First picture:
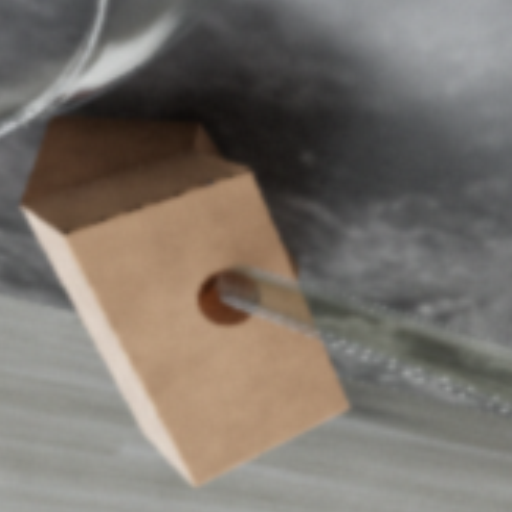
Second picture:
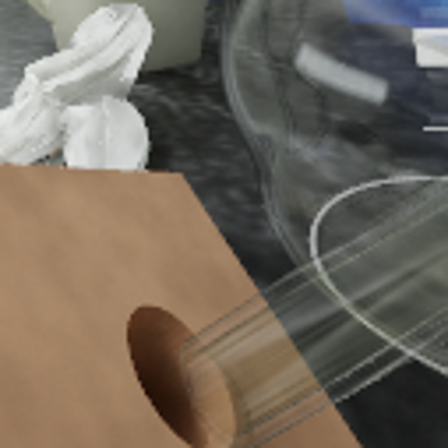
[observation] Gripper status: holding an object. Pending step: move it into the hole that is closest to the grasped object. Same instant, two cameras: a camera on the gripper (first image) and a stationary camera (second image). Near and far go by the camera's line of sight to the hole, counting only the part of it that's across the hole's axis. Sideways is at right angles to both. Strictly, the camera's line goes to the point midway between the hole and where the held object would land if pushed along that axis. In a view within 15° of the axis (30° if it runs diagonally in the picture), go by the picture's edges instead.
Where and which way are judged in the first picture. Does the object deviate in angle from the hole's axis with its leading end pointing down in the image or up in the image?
down
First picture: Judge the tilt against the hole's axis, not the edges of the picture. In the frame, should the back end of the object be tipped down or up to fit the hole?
down
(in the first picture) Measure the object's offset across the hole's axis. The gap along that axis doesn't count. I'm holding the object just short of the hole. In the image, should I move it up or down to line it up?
down
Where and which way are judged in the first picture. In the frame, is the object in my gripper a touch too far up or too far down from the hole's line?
up
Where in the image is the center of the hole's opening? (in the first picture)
(229, 297)
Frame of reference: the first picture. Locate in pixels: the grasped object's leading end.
(238, 285)
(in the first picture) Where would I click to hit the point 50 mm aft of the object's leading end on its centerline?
(331, 317)
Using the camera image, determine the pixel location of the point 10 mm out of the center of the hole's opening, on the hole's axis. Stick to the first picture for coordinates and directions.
(244, 306)
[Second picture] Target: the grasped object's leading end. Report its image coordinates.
(214, 394)
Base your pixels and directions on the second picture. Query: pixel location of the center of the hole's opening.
(180, 374)
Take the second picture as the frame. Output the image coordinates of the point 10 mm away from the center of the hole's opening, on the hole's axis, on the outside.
(252, 320)
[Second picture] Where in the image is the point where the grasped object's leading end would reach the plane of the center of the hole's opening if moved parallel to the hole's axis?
(208, 398)
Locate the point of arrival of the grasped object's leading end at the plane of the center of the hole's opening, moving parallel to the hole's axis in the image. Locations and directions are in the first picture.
(236, 284)
